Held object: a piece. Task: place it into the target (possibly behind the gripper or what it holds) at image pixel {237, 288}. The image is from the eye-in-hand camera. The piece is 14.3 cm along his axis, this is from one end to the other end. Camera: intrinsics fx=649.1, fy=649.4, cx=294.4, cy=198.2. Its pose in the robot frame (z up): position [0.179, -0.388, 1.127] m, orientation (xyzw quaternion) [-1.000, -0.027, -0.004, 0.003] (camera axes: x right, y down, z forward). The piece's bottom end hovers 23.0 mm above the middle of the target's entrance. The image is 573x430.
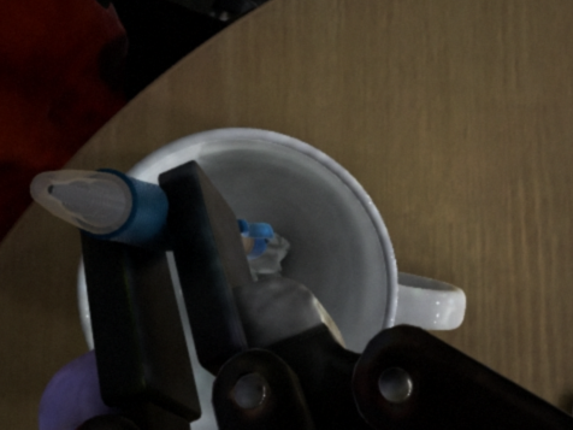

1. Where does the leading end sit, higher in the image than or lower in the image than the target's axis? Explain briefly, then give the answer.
Leading end at (261, 246), target at (237, 288)
Gap along the axis ≈ 23.0 mm
Pushed straight in, it lands at (263, 242)
Its miss has a component of 45.7 px toward the top of the picture
Scale that way ≈ 2.69 px/mm
Offset = 45.7 / 2.69 = 17.0 mm
So: Higher
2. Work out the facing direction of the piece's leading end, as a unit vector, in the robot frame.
[0.15, -0.11, -0.98]
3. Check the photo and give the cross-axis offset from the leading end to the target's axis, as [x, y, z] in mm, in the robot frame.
[-8.8, -17.5, 0.0]
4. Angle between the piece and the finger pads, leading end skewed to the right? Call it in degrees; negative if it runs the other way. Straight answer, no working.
0
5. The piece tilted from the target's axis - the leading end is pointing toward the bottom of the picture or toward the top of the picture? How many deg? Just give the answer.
Down, 7°
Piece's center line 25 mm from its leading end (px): (245, 242)
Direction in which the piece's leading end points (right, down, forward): [0.13, 0.12, 0.98]
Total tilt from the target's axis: 10°
